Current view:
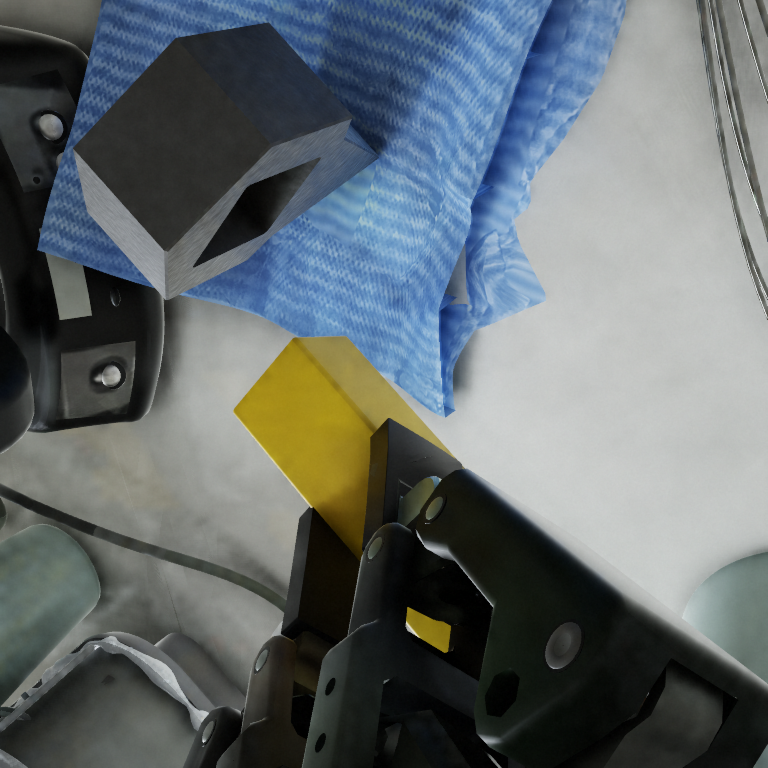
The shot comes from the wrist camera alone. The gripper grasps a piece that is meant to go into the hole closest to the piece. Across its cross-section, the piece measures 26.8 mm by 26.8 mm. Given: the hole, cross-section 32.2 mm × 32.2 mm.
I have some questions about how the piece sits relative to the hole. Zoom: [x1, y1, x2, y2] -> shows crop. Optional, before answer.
[10, 80, 460, 530]
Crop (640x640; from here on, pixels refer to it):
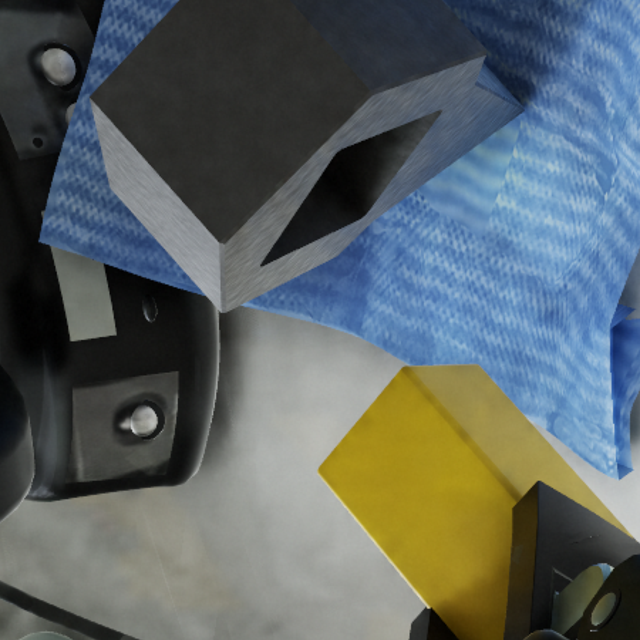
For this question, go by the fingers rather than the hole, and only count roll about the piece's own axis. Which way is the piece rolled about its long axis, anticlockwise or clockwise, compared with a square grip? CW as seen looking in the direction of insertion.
clockwise
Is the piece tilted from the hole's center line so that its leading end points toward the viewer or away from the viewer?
away
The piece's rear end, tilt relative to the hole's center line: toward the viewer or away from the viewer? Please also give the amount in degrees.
toward, 13.9 degrees
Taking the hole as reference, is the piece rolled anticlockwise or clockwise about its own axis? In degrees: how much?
clockwise, 19.3 degrees
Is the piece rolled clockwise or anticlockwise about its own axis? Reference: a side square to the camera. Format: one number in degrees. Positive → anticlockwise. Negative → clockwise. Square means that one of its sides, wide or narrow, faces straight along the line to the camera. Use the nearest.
25.9
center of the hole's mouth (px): (352, 187)
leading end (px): (398, 414)
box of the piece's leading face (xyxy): [312, 360, 478, 471]
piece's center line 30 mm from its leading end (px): (503, 536)
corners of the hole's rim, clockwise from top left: (337, 150), (445, 107), (364, 217), (257, 268)
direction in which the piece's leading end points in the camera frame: [-0.64, -0.72, 0.26]
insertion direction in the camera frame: [-0.67, -0.75, 0.02]
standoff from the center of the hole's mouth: 36.9 mm
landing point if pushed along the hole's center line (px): (264, 263)
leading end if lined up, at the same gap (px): (485, 336)
